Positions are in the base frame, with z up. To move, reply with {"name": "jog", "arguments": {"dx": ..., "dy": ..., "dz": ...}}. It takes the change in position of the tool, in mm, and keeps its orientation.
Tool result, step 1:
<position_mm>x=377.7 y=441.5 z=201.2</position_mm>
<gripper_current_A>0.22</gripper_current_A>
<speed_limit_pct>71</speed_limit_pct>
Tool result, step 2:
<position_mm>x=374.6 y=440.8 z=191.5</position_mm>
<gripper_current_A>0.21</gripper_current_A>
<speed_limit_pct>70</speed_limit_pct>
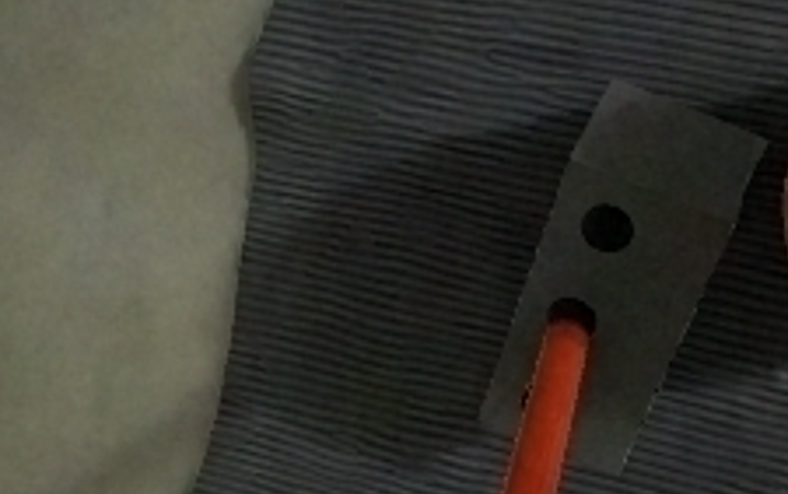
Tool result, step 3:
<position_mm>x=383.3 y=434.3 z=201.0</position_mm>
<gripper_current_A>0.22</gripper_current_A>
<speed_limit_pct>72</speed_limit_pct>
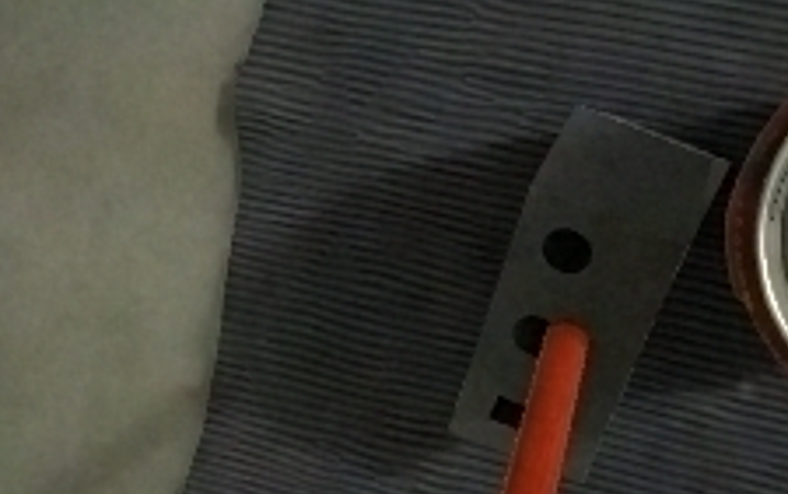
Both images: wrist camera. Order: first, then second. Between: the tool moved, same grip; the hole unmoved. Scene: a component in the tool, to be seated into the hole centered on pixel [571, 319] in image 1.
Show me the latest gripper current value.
0.22 A
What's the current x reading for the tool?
383.3
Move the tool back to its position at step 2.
{"name": "jog", "arguments": {"dx": -8.7, "dy": 6.5, "dz": -9.5}}
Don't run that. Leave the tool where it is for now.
{"name": "jog", "arguments": {"dx": 0.0, "dy": 0.0, "dz": 0.0}}
